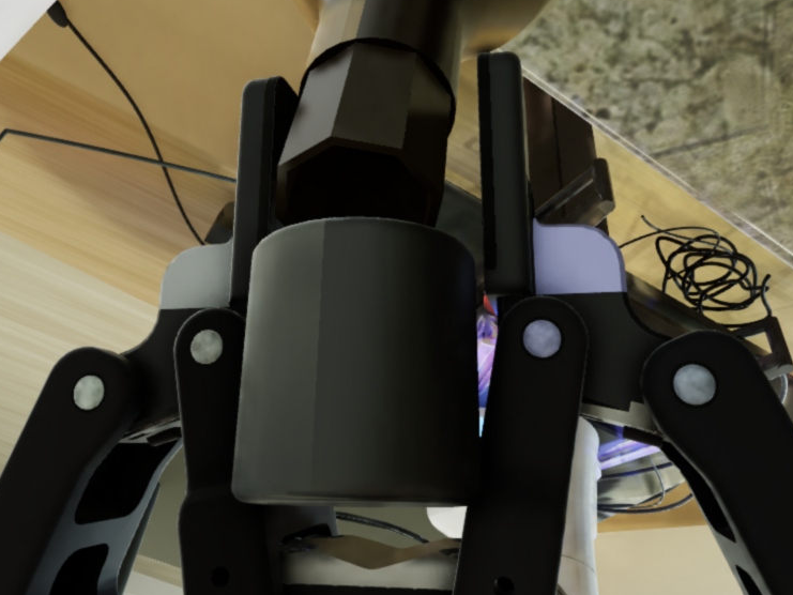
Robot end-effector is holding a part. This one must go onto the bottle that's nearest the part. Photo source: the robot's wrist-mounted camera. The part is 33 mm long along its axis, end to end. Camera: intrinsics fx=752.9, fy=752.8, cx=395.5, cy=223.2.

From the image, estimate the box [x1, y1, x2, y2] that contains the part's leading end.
[253, 212, 474, 287]
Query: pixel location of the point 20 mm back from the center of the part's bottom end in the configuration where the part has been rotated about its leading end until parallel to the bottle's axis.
[343, 371]
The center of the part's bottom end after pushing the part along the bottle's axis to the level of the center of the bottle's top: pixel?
[370, 218]
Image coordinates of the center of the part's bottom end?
[364, 254]
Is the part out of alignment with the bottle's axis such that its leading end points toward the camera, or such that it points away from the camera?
toward
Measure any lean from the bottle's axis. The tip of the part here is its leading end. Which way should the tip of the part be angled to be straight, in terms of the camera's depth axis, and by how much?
Away from the camera, 24°
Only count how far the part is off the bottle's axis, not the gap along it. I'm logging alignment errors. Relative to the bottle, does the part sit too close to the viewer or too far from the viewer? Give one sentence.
It sits too far from the viewer.
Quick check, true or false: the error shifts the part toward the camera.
False
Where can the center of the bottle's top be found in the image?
[356, 206]
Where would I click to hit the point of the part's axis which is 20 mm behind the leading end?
[359, 398]
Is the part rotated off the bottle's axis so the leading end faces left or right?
left
